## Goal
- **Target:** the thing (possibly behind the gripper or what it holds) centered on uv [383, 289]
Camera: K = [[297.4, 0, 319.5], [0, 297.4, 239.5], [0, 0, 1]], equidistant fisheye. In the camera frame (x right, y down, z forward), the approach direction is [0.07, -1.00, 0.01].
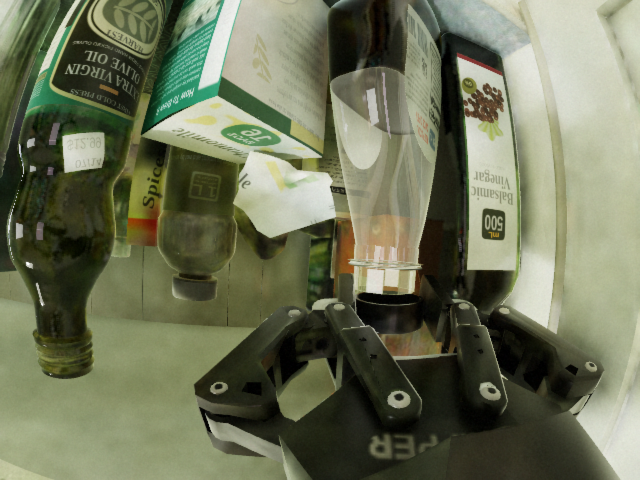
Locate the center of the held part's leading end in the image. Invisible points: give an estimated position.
[388, 296]
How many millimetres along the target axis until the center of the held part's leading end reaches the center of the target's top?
3.5 mm
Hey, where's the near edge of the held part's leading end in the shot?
[388, 305]
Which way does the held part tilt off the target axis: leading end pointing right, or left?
left
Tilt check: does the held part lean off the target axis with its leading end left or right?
left
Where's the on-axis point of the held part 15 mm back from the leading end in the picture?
[387, 322]
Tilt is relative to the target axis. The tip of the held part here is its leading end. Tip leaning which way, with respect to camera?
Toward the camera.
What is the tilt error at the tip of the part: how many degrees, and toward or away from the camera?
3° toward the camera
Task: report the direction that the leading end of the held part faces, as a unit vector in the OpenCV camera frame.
[0.01, -1.00, -0.03]
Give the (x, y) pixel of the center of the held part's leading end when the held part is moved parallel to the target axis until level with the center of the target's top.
[389, 290]
